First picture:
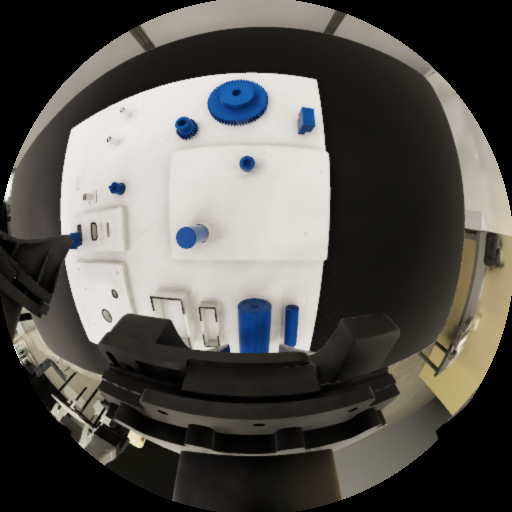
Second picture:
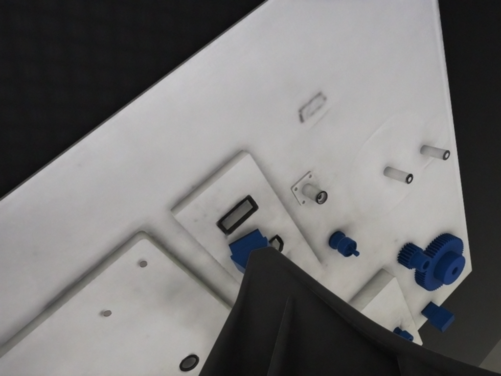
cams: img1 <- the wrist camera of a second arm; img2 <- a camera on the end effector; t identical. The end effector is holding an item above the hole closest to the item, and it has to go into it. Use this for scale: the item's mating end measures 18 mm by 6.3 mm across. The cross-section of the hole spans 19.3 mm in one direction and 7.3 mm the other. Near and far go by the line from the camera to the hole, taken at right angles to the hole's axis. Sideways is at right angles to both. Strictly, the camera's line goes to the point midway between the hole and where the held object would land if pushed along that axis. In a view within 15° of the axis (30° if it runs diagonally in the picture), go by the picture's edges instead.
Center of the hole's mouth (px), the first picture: [79, 233]
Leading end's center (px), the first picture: [79, 237]
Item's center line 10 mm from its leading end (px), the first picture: [74, 240]
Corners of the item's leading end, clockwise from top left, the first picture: [77, 231], [80, 231], [82, 244], [79, 244]
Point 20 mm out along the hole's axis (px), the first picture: [68, 235]
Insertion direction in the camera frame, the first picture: [-0.01, -0.21, 0.98]
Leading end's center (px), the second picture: [245, 240]
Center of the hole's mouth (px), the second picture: [237, 215]
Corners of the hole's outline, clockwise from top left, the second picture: [220, 222], [247, 199], [253, 207], [227, 231]
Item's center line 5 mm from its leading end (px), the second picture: [248, 246]
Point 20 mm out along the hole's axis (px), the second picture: [254, 231]
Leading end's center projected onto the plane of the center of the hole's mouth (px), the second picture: [239, 234]
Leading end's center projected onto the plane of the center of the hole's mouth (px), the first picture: [83, 237]

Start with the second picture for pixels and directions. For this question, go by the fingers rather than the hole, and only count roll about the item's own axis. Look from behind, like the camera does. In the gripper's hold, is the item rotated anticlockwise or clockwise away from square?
It's rotated clockwise by 8 degrees.

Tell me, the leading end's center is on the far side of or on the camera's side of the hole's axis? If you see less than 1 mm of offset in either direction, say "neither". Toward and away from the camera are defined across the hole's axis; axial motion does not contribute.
Far side

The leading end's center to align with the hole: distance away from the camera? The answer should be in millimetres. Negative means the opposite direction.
-10.3

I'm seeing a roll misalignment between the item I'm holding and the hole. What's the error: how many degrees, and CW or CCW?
8° CW

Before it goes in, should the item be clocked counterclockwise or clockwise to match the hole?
counterclockwise

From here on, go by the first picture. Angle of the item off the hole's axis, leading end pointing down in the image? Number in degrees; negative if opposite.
-10
